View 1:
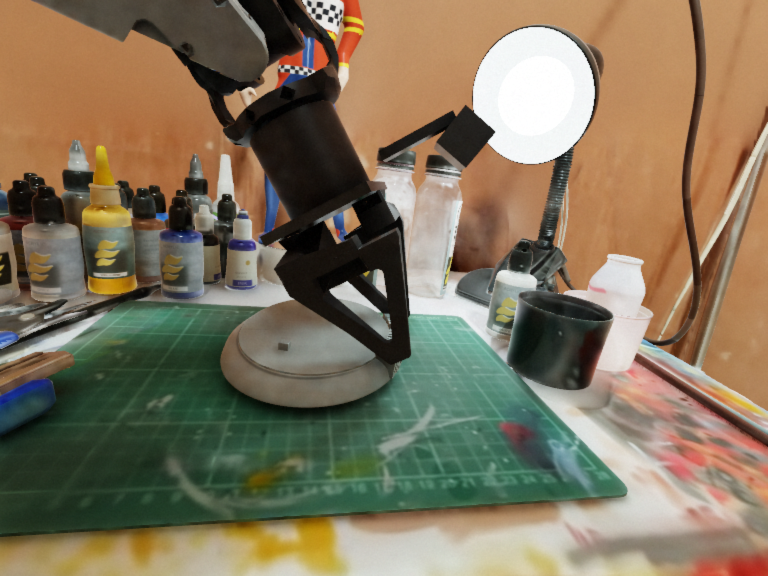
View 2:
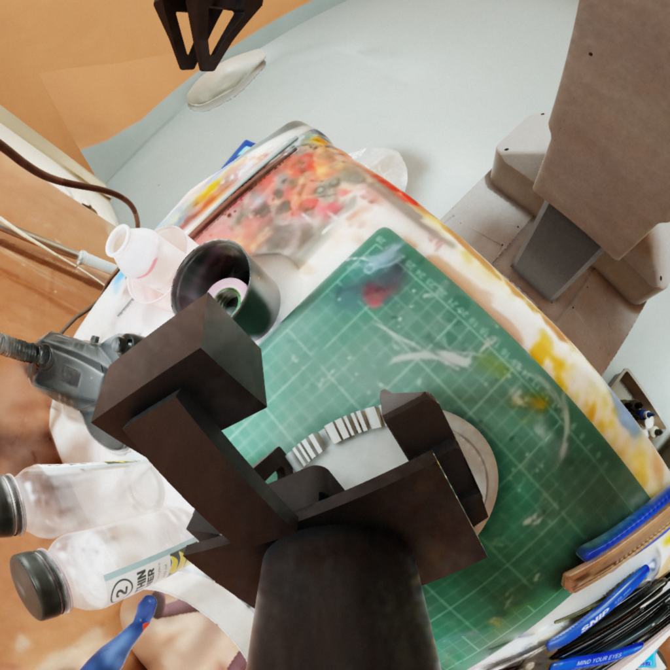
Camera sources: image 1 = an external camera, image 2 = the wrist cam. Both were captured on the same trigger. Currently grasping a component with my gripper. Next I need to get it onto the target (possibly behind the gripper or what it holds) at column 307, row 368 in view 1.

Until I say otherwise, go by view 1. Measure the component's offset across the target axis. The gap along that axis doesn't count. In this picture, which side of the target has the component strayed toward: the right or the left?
It has strayed toward the right.
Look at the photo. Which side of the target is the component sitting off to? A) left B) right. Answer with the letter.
B
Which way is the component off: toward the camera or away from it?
Away from the camera, 27 mm.
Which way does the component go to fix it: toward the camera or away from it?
Toward the camera, 27 mm.
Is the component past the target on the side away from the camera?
Yes
